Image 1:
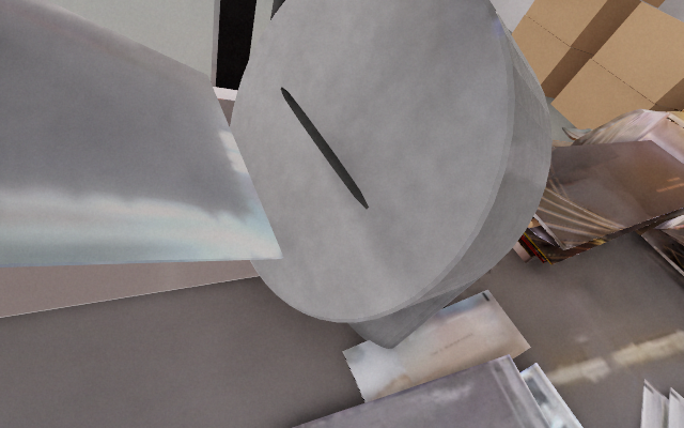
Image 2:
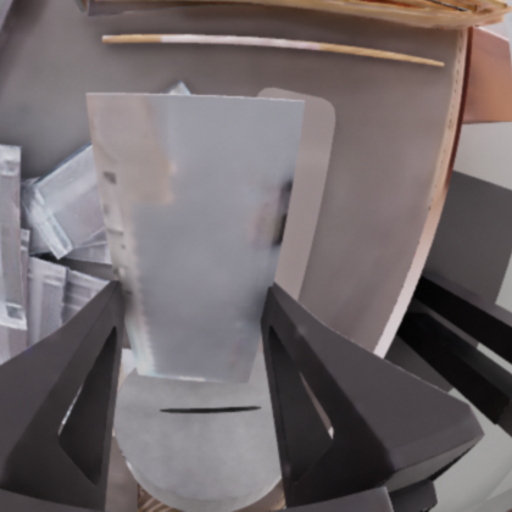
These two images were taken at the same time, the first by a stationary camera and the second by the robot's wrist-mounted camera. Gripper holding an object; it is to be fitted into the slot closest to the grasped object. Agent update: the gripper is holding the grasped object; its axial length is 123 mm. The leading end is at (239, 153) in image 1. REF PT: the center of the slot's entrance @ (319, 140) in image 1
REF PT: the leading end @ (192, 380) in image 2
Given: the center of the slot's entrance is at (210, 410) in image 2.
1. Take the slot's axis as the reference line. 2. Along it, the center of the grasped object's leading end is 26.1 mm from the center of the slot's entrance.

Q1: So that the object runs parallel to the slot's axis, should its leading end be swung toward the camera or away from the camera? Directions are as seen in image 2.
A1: Toward

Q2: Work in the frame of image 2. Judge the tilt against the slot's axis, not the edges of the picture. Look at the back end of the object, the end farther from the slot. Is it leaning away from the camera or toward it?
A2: Toward it

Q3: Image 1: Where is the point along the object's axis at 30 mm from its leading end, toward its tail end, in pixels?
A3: (38, 97)

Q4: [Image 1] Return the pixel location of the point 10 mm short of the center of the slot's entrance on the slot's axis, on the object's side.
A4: (290, 132)

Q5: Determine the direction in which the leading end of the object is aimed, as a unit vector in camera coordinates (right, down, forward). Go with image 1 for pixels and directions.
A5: [0.59, 0.09, 0.81]

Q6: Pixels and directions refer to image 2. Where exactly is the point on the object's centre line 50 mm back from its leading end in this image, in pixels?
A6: (192, 314)

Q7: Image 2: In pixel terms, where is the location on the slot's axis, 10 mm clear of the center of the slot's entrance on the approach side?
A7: (211, 401)

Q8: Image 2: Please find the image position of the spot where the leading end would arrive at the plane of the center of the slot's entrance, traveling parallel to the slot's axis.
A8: (192, 406)

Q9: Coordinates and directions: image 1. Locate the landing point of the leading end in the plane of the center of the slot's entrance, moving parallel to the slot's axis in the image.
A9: (329, 169)
